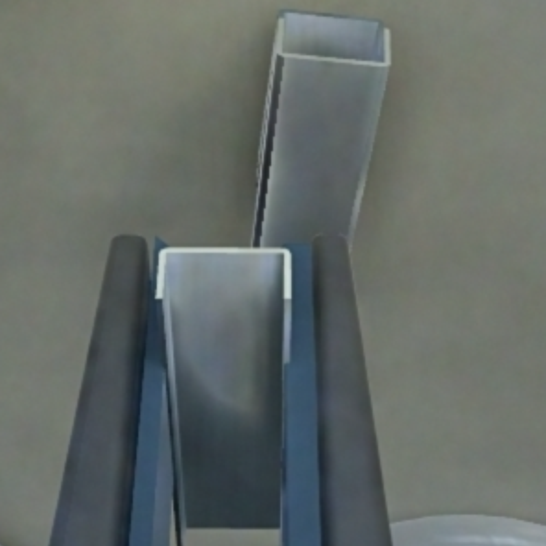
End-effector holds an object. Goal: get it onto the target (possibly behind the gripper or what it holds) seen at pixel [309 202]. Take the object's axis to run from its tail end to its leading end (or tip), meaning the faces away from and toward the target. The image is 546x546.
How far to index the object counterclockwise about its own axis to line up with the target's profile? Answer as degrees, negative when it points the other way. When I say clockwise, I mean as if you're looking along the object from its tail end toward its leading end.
-4.7

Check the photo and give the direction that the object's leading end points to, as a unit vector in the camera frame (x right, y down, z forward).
[0.00, -0.67, 0.74]

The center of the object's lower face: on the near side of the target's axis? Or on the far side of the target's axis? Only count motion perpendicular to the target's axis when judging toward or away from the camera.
Far side

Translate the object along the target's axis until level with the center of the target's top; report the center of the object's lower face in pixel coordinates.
(246, 207)

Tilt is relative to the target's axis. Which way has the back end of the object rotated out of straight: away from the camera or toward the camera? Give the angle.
Toward the camera, 3.7°

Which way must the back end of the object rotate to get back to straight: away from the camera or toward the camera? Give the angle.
Away from the camera, 3.7°

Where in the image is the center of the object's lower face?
(229, 402)

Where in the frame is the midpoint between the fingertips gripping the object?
(230, 303)

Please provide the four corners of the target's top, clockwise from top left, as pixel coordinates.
(273, 54), (392, 66), (338, 321), (242, 312)

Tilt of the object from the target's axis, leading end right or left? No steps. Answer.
Left

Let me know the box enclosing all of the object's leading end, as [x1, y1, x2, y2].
[159, 247, 290, 524]
